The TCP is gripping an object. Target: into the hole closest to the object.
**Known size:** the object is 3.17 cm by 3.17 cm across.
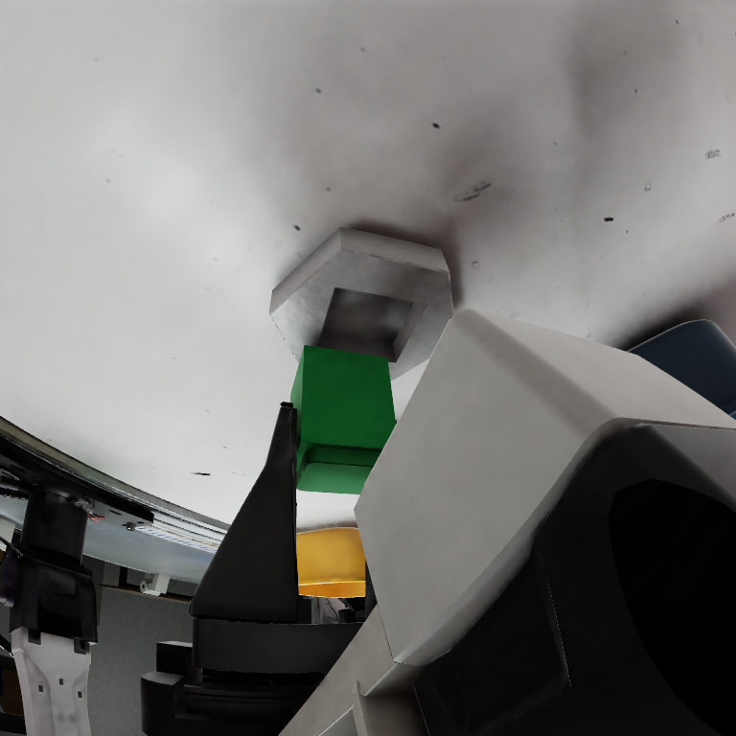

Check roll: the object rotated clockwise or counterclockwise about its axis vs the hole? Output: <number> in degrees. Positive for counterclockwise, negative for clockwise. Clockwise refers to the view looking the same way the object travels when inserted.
-1
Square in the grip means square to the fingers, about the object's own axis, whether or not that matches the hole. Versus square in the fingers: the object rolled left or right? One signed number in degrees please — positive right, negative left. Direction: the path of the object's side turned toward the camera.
0
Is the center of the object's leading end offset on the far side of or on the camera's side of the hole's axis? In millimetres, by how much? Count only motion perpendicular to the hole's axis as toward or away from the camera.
20 mm to the far side
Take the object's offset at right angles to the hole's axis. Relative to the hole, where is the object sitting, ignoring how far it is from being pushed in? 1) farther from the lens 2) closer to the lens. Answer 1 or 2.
1
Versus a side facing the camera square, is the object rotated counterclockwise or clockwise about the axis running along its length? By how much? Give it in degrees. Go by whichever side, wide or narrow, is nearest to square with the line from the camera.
15° clockwise
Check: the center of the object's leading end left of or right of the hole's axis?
left
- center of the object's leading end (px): (336,376)
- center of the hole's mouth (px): (368,329)
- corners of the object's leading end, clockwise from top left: (304,344), (387,357), (362,402), (290,393)
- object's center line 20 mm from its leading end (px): (337,420)
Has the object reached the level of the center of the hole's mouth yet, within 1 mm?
no
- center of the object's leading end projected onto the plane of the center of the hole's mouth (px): (336,365)
